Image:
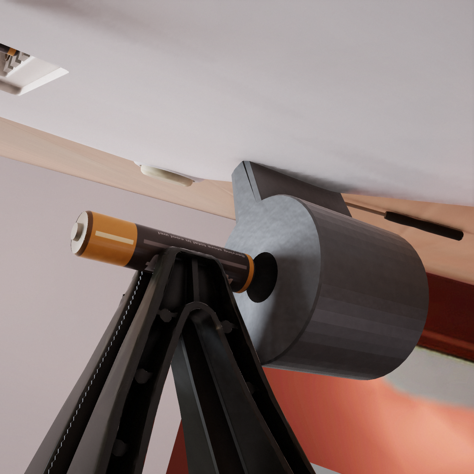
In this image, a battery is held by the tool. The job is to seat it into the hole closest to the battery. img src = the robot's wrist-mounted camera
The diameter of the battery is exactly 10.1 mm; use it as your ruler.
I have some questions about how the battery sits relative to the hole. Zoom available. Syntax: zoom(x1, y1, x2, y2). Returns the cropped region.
zoom(130, 120, 380, 370)
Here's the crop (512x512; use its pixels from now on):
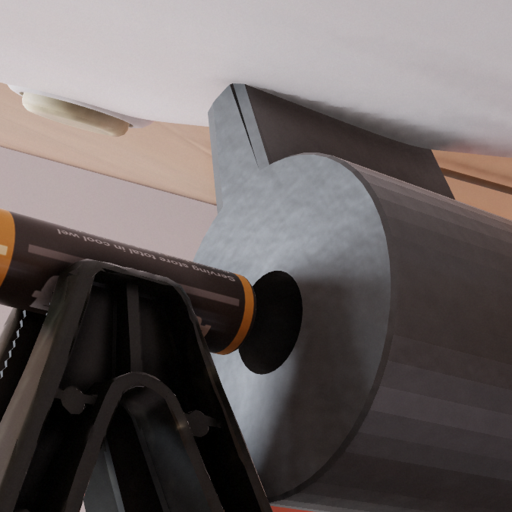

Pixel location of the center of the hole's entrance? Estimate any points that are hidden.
(268, 322)

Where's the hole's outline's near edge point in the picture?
(300, 329)

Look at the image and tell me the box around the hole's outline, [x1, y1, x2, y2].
[237, 270, 302, 374]

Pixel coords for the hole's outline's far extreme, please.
(239, 314)

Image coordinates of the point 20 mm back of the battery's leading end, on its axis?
(94, 280)

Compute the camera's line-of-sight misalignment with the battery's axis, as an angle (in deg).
56

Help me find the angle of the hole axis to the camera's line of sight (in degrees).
54

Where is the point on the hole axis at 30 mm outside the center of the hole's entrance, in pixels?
(52, 268)

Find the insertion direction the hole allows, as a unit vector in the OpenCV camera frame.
[0.81, 0.23, 0.54]

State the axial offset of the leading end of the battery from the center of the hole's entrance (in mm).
3

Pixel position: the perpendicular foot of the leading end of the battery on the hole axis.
(249, 317)

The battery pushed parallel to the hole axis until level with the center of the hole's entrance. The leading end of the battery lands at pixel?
(253, 320)

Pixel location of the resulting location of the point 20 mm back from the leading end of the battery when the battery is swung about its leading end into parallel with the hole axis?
(94, 281)

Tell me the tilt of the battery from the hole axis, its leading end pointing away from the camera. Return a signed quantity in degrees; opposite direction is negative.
0

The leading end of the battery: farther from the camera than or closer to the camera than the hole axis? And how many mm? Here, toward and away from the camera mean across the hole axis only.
3 mm farther

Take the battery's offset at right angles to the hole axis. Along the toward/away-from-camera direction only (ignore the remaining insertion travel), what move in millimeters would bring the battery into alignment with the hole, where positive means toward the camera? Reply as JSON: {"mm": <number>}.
{"mm": 3}
